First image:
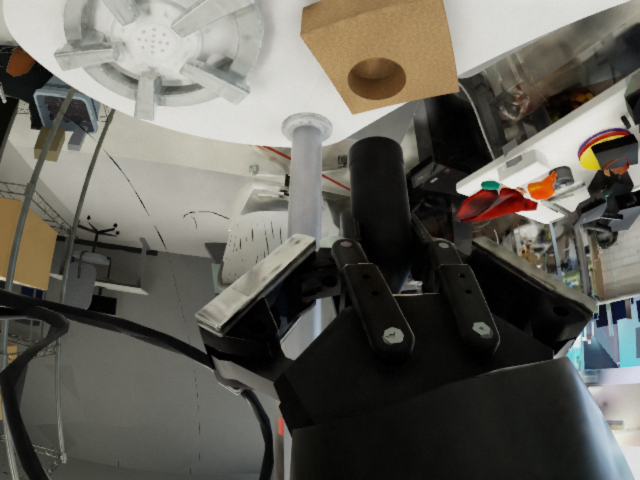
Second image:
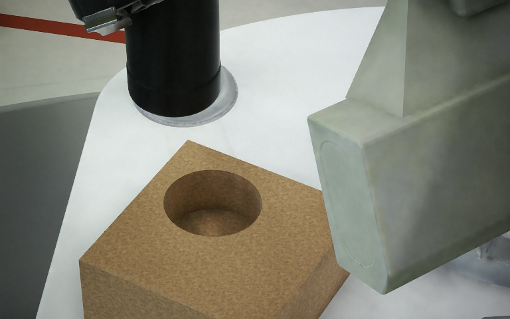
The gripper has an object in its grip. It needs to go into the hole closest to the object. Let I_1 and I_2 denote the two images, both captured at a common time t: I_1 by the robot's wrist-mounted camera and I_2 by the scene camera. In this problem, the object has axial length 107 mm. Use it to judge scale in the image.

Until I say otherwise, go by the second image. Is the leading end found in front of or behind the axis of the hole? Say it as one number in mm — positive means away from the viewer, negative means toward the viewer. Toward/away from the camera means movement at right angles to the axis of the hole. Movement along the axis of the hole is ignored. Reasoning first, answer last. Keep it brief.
The second image: leading end at (174, 90), hole at (212, 202)
The first image: leading end at (375, 150), hole at (377, 80)
Let g be the gap along the axis, d the offset away from the second image's camera, and s the offset to the right in the second image
s ≈ -12.4 mm
In the second image it looks 39.3 mm out along the axis: 0.73 g + 0.69 d + 0.01 s = 39.3
In the first image it looks -6.4 mm across the axis (right is positive): -0.72 d - 0.69 s = -6.4
Solving: g = 34.4 mm, d = 20.8 mm
Final answer: 20.8
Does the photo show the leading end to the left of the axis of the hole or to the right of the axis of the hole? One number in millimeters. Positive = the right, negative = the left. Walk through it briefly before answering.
Leading end at (174, 90), hole at (212, 202)
Gap along the axis ≈ 34.5 mm
Pushed straight in, it lands at (177, 164)
Its miss has a component of 34.6 px to the left
Scale that way ≈ 2.78 px/mm
Offset = 34.6 / 2.78 = 12.4 mm
Final answer: -12.4
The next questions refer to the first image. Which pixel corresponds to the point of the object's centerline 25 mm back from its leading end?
(378, 188)
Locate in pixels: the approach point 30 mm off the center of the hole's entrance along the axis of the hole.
(382, 118)
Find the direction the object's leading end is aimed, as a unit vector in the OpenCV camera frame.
[0.00, -0.96, 0.29]
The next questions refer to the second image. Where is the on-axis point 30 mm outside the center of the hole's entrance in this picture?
(211, 138)
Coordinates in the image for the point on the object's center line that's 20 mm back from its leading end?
(172, 45)
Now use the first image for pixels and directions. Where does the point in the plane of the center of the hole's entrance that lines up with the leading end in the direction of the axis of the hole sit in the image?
(370, 106)
